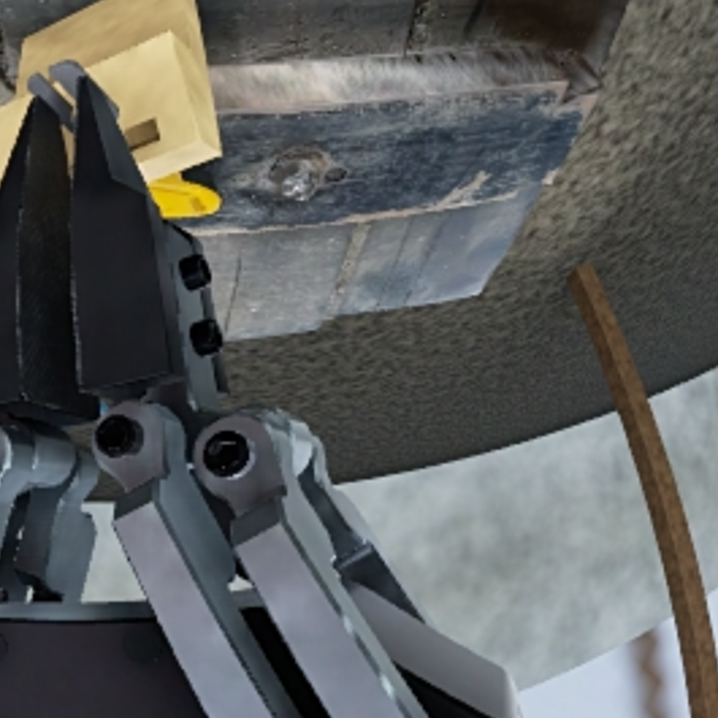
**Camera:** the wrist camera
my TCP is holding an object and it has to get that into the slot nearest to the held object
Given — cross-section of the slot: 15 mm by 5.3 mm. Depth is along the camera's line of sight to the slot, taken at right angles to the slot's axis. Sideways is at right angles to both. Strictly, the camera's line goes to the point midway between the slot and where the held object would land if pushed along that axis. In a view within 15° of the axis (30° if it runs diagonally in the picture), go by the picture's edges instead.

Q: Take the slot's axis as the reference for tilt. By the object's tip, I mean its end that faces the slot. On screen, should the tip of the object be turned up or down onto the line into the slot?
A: up
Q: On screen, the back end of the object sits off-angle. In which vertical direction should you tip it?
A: Down
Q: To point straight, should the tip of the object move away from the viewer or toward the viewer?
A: away
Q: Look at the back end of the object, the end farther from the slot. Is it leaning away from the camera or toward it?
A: Away
